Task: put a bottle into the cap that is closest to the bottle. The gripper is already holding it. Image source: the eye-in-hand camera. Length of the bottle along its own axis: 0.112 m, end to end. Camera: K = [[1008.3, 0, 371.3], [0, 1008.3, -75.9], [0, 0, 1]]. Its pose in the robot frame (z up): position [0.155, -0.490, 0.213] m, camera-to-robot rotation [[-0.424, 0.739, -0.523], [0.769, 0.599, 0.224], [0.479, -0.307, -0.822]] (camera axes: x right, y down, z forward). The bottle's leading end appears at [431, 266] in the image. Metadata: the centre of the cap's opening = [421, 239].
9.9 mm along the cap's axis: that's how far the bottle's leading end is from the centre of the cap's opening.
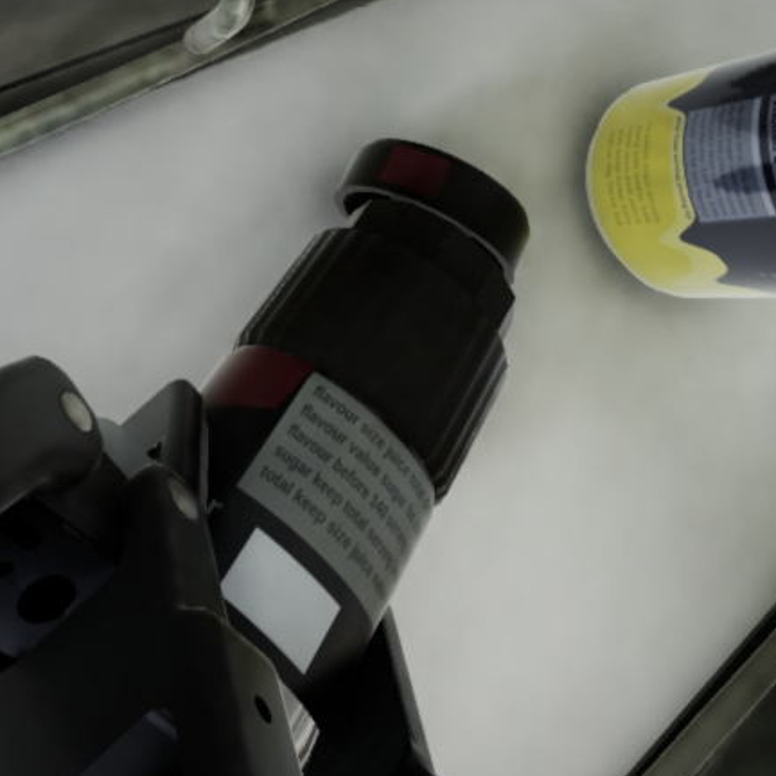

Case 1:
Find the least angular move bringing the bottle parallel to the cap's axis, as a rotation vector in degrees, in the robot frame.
[0, 7, 12]
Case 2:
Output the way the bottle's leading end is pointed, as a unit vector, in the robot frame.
[-0.97, 0.22, -0.11]
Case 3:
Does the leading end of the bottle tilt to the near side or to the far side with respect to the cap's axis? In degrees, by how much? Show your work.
If it were straight, the bottle would be seen about 74° from end-on
It's seen about 62° from end-on
Its tail end leans 74 - 62 = 12° to the near side, so its leading end points to the far side
Answer: 12° to the far side
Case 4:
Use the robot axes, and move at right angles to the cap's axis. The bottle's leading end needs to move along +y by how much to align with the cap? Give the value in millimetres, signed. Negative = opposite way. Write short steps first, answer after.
Move right ≈ -3.8 mm, along [0.00, 0.89, 0.46]
Move to the far side ≈ 19.3 mm, along [-0.01, 0.46, -0.89]
y: -3.8 × 0.89 + 19.3 × 0.46 = 5.5 mm
Answer: 5.5
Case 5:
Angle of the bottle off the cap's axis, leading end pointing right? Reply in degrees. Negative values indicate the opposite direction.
8
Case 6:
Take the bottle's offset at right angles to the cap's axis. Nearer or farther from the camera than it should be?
nearer
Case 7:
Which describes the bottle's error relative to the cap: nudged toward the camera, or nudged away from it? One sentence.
It's nudged toward the camera.
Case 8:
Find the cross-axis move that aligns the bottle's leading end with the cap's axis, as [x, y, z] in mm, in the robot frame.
[-0.1, 5.4, -19.0]
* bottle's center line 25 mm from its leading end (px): [361, 377]
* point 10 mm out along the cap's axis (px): [402, 282]
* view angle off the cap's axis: 73°
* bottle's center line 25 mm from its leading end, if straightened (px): [375, 395]
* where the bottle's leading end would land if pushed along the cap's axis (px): [451, 220]
